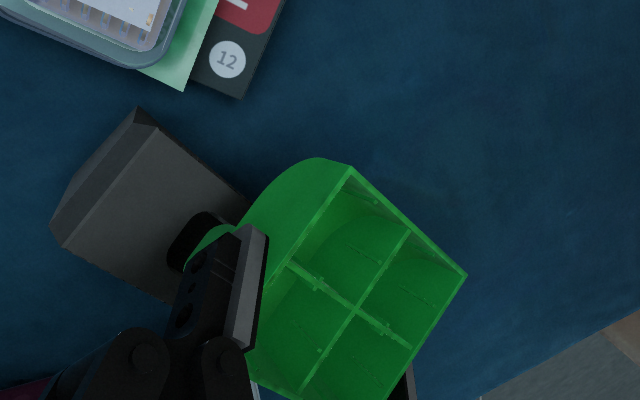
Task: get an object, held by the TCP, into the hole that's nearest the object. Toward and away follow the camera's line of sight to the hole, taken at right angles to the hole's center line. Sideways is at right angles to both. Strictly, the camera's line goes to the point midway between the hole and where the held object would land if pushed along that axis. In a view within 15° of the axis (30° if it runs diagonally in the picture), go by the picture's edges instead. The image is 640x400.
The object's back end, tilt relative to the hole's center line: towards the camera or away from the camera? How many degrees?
7 deg towards

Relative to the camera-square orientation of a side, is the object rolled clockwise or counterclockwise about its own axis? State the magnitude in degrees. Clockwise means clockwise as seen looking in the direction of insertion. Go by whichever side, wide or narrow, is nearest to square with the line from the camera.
13 deg counterclockwise

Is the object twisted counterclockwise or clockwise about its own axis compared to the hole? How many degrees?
2 deg counterclockwise

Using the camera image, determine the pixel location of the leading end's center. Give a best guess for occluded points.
(255, 282)

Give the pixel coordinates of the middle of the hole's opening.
(233, 268)

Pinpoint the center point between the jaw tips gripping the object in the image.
(315, 298)

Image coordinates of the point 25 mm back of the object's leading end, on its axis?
(279, 308)

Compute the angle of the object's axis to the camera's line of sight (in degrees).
30

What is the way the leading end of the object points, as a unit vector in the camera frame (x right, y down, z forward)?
[-0.46, -0.21, 0.86]

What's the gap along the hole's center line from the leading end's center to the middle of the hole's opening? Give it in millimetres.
20.1 mm

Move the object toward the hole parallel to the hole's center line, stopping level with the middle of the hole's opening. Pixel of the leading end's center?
(233, 267)
